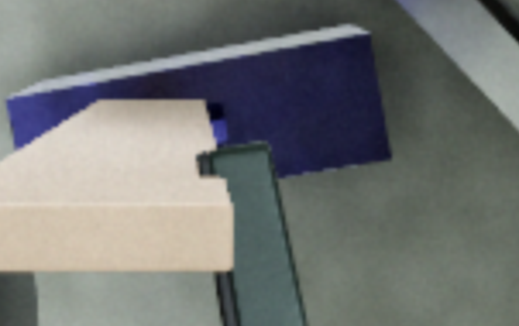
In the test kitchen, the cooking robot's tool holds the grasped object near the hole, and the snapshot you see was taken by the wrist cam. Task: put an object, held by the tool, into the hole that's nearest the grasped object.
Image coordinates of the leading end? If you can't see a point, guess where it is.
(151, 111)

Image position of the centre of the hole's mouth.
(166, 131)

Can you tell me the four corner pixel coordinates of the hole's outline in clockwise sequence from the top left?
(103, 122), (221, 101), (228, 140), (111, 161)

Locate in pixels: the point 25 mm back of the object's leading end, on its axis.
(145, 120)

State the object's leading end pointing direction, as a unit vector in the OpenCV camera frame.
[0.02, -0.01, 1.00]

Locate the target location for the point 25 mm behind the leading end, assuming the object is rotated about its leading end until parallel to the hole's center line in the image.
(137, 128)

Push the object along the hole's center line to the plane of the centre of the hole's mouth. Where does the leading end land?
(153, 109)

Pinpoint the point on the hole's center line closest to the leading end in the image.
(164, 134)

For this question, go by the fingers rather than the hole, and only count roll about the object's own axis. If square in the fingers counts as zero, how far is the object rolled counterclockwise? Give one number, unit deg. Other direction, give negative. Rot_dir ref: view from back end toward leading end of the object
-9

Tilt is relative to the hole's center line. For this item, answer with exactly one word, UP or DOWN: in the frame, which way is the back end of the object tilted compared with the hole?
UP

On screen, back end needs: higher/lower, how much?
Lower, 3°

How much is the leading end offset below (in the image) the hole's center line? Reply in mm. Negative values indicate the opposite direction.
-4.8

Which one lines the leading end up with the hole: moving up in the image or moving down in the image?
Down

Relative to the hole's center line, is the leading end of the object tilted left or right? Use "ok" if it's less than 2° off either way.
Left

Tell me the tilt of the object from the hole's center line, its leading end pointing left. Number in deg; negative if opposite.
3

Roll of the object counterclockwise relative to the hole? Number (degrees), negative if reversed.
-10
